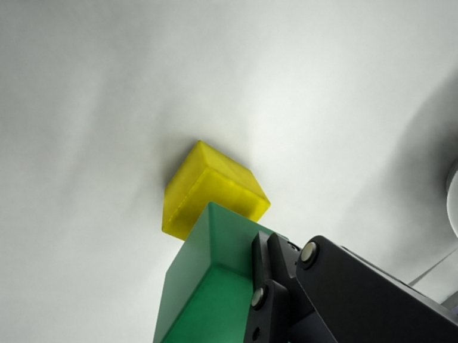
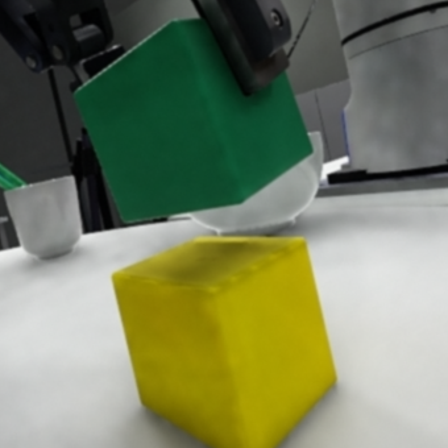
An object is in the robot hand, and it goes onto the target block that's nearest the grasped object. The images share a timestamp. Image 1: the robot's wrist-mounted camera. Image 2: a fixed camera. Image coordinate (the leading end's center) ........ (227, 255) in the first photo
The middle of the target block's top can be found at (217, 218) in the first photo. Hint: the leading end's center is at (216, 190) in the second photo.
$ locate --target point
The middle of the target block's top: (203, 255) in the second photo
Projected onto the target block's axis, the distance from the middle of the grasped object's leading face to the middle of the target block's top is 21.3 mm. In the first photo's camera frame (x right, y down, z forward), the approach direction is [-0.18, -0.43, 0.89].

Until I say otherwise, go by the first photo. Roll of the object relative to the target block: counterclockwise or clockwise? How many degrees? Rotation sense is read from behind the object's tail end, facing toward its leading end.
Counterclockwise, 5°
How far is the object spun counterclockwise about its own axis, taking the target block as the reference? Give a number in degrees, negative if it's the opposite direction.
+5
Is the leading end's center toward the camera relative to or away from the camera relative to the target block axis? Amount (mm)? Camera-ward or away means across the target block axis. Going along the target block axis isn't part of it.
Away, 9.5 mm
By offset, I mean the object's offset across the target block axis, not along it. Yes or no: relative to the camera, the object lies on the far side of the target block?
Yes
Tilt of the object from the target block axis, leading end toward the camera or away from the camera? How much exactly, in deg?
Away, 8°
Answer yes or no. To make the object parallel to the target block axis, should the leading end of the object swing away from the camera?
No
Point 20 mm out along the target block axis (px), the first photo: (223, 240)
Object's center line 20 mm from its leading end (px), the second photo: (196, 135)
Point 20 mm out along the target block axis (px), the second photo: (190, 199)
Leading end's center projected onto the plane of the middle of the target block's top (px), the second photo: (230, 250)
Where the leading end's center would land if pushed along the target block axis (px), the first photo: (221, 230)
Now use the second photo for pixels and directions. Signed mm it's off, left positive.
-9.5 mm
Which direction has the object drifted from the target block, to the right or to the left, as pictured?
It has drifted to the right.
